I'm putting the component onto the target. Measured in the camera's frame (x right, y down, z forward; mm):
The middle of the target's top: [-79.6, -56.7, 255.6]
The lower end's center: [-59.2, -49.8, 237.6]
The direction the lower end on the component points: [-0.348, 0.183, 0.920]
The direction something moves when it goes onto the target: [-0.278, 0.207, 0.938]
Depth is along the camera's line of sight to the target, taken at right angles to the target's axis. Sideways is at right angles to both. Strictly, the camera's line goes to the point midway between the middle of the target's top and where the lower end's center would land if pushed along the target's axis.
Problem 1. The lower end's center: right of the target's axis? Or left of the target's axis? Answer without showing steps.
right
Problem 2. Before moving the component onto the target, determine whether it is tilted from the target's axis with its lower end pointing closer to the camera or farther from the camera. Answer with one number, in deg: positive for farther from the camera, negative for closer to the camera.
+1
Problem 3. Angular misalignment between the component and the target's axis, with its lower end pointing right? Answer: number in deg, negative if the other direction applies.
-4
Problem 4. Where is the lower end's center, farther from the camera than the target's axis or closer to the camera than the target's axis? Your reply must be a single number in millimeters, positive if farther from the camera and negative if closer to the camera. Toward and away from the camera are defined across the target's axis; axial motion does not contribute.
-11
